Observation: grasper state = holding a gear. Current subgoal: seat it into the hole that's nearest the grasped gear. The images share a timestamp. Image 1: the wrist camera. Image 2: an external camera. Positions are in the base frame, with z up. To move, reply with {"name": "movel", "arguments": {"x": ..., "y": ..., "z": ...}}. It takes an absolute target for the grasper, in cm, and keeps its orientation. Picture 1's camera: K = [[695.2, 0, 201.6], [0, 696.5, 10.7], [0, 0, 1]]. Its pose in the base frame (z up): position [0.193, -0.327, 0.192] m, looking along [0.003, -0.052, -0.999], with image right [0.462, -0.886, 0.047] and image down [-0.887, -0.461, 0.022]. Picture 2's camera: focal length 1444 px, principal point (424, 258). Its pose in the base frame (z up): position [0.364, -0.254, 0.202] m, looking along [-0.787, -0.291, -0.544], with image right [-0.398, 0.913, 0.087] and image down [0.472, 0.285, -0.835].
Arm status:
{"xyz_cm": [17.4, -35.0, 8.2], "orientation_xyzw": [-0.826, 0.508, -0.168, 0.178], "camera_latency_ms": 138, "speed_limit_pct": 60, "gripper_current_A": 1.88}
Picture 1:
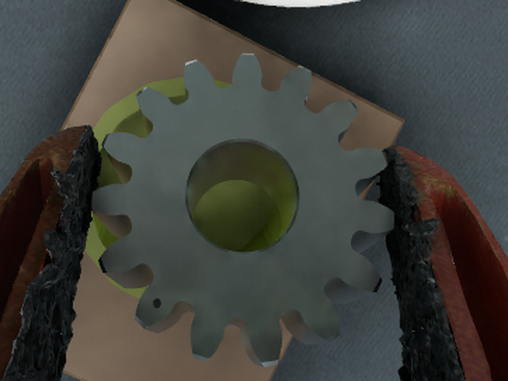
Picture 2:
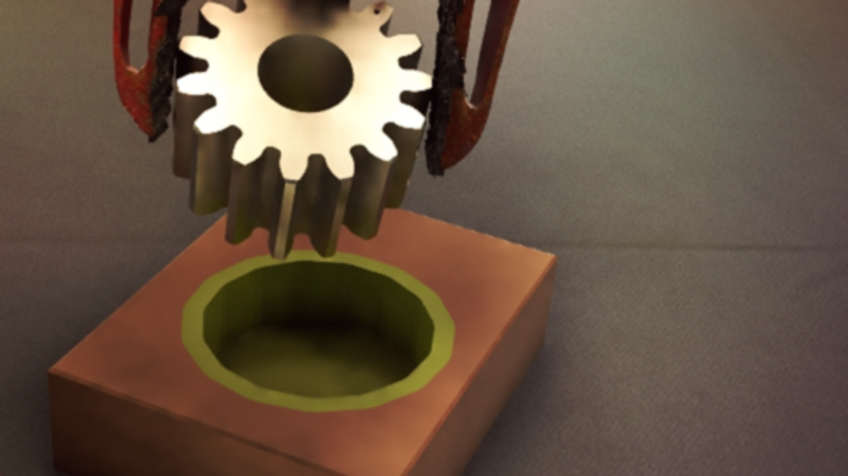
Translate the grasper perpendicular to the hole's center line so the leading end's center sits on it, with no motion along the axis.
{"name": "movel", "arguments": {"x": 16.5, "y": -34.7, "z": 8.2}}

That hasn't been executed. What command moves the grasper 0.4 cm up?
{"name": "movel", "arguments": {"x": 17.4, "y": -35.0, "z": 8.6}}

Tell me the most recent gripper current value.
1.88 A
